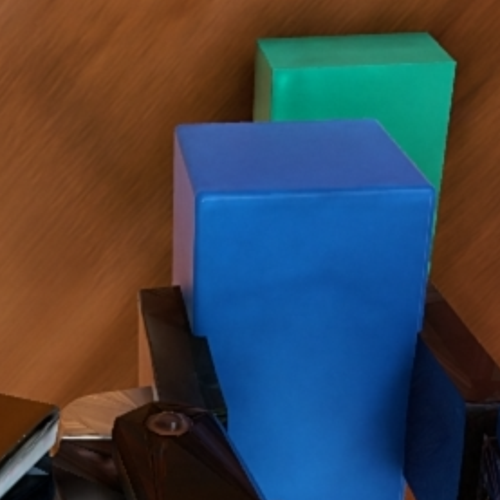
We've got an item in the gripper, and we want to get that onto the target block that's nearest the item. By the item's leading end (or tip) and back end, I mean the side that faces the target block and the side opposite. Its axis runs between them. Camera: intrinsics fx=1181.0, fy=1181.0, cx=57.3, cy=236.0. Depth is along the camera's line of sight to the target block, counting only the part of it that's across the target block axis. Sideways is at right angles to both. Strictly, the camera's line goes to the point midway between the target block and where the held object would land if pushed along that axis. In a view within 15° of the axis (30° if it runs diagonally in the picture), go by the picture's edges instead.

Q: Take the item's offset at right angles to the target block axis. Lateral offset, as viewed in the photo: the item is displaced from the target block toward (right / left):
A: Left
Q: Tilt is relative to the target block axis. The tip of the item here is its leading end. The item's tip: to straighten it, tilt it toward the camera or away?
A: Toward, by 6°.
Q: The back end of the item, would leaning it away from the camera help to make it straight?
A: Yes
